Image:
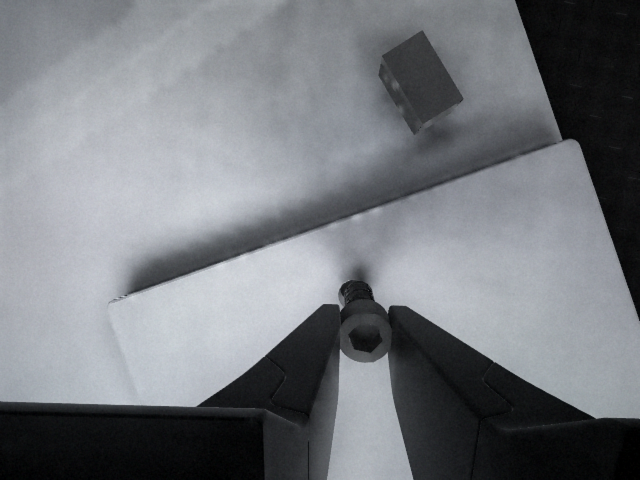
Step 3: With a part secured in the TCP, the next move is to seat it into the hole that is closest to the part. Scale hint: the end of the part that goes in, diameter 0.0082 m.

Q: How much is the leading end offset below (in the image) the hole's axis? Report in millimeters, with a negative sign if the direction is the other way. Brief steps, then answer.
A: Leading end at [358, 293], hole at [353, 295]
Gap along the axis ≈ 4.6 mm
Pushed straight in, it lands at [357, 291]
Its miss has a component of 3.8 px toward the top of the picture
Scale that way ≈ 3.32 px/mm
Offset = 3.8 / 3.32 = 1.1 mm
Final answer: -1.1

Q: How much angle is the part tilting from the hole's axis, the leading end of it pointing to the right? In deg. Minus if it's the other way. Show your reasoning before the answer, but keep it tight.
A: Leading end at [358, 293]
20 mm back along its center line: [362, 322]
If it were straight, that would be at [359, 307]
The difference has a component of 3.8 px to the right
At about 4.12 px/mm, that's 3.8 / 4.12 = 0.9 mm
Its rear end leans asin(0.9 / 20) = 3° that way, so its leading end points to the left
Final answer: -3

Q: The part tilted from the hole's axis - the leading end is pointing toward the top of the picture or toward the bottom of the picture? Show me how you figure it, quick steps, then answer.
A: Leading end at [358, 293]
20 mm back along its center line: [362, 322]
If it were straight, that would be at [359, 307]
The difference has a component of 15.4 px toward the bottom of the picture
At about 4.07 px/mm, that's 15.4 / 4.07 = 3.8 mm
Its rear end leans asin(3.8 / 20) = 11° that way, so its leading end points toward the top of the picture
Final answer: up

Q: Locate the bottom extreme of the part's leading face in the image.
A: [357, 307]

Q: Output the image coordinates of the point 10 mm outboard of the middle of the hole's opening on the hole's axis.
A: [353, 301]

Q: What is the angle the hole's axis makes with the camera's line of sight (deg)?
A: 10°

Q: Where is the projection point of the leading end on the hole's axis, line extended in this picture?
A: [353, 297]

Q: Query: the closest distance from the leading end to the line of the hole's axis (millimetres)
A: 1.7 mm
